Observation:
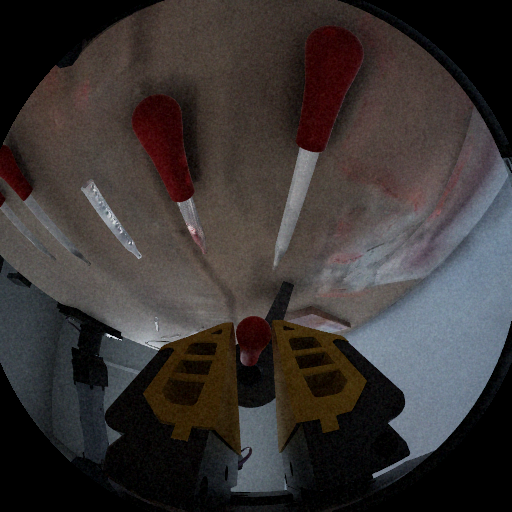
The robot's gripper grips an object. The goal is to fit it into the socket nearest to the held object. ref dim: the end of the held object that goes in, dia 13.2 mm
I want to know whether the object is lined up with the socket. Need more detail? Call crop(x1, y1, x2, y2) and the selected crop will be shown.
crop(190, 310, 310, 430)
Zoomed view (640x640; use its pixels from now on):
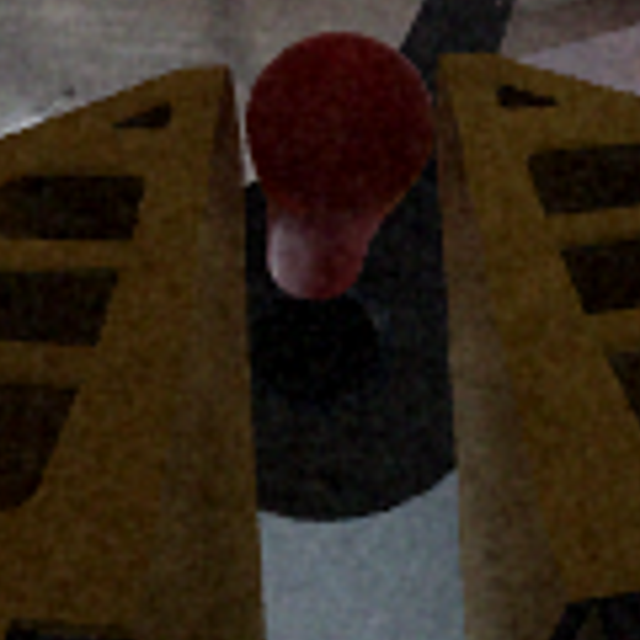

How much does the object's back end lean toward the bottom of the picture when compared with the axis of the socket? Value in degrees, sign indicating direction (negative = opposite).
-15.8

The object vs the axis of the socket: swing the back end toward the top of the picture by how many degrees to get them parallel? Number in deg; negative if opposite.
-15.8

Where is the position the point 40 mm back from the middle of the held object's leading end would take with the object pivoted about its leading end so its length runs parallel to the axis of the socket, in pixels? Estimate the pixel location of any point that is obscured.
(329, 218)

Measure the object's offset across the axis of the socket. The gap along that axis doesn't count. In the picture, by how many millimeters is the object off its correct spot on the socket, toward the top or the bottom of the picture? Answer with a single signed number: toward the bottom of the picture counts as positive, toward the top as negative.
-10.2 mm

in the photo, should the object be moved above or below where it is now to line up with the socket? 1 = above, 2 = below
2

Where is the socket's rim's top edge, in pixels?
(322, 276)

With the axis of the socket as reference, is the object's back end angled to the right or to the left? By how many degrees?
Right, 2.0°

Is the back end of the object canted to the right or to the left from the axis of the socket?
Right

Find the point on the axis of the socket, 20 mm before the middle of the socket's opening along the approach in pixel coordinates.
(328, 349)

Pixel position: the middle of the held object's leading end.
(314, 258)

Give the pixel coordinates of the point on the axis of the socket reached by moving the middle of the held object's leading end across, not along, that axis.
(325, 347)

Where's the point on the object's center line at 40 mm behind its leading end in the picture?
(347, 82)

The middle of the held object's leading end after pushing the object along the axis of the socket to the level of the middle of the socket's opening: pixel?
(312, 264)

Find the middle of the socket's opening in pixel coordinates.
(321, 346)
